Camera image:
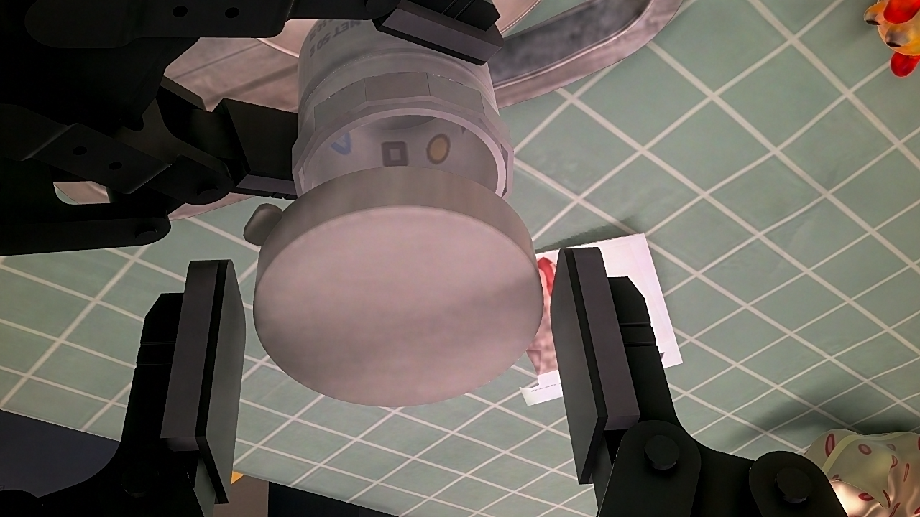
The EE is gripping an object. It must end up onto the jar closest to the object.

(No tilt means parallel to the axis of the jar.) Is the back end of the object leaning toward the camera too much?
Yes
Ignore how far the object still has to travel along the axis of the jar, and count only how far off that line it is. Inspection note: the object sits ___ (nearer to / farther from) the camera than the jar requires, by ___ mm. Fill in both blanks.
Nearer to, 12 mm
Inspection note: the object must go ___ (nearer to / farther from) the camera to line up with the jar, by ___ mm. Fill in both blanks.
Farther from, 12 mm
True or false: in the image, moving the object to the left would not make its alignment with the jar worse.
False
